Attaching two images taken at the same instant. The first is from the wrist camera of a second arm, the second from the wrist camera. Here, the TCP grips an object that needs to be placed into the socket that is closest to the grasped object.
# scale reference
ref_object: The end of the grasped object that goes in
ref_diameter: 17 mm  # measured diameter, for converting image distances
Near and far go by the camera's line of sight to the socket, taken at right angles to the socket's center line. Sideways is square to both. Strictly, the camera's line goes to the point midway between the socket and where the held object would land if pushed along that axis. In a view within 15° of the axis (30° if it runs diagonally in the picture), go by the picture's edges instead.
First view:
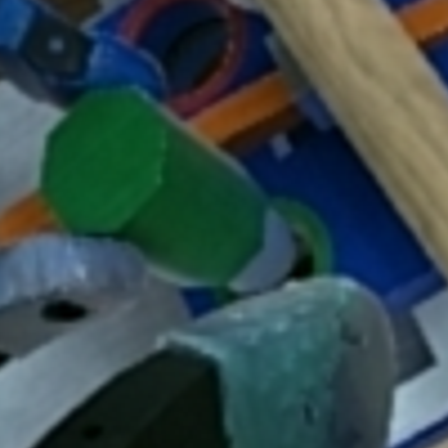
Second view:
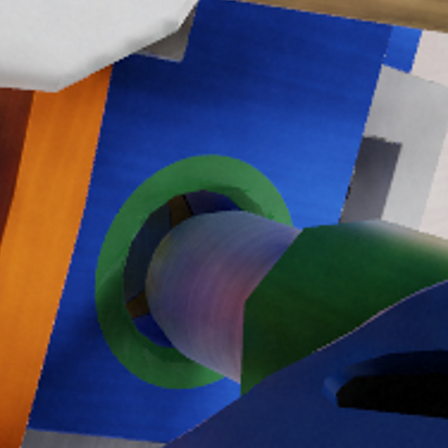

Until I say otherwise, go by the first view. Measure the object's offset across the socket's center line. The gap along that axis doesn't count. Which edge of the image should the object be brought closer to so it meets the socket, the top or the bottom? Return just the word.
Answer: bottom

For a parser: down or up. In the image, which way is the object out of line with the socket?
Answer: up

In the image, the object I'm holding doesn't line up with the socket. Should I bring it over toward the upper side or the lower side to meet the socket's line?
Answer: lower

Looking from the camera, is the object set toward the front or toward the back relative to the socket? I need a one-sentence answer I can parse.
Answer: It is set toward the back.

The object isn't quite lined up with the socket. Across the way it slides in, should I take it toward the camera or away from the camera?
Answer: toward

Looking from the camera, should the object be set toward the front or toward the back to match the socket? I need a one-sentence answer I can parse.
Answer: It should be set toward the front.
